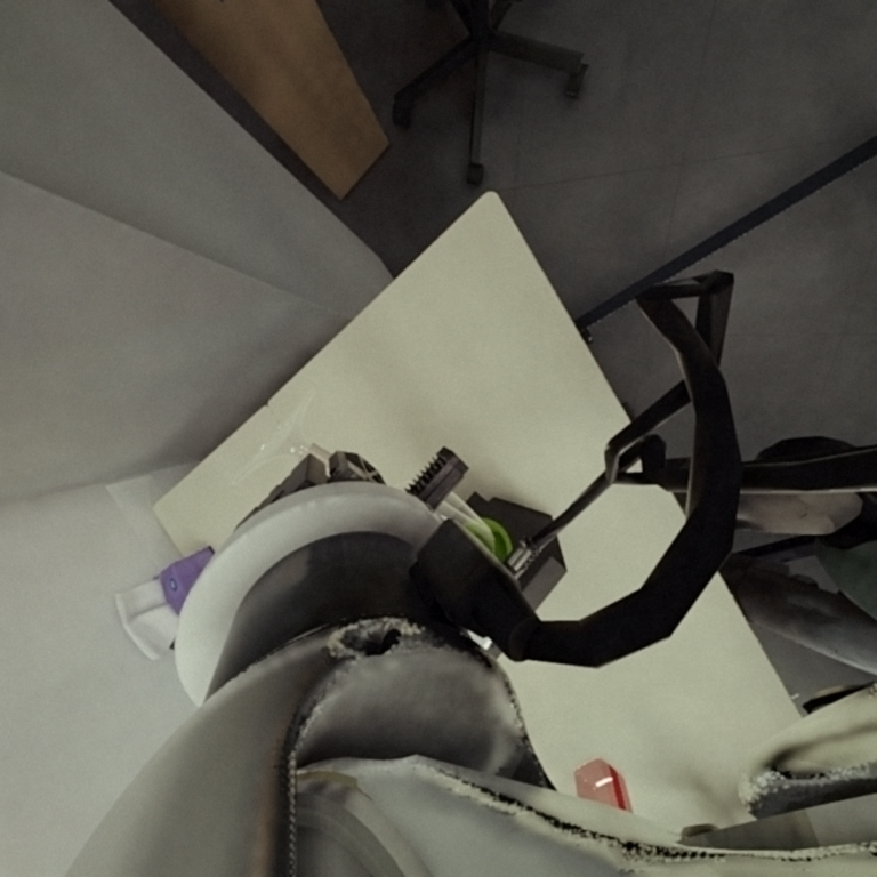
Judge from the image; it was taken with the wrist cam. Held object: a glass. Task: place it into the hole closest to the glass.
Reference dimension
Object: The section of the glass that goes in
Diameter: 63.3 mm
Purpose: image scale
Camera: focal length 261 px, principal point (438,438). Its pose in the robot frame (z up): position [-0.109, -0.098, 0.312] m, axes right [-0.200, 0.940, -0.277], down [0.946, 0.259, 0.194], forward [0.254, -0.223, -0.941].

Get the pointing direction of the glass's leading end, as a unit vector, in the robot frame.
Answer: [0.52, 0.72, -0.47]

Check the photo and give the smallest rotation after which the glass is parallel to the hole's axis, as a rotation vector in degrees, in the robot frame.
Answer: [-8, 1, -6]

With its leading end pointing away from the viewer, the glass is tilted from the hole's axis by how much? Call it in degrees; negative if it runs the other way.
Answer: -10
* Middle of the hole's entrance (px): (474,557)
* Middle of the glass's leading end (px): (468,553)
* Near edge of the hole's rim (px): (503,575)
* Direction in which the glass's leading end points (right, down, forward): [0.70, 0.58, 0.41]
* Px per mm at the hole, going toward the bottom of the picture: 1.2
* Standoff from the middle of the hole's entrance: 9.1 mm
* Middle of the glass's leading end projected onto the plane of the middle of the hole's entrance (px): (473,556)
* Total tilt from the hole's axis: 10°
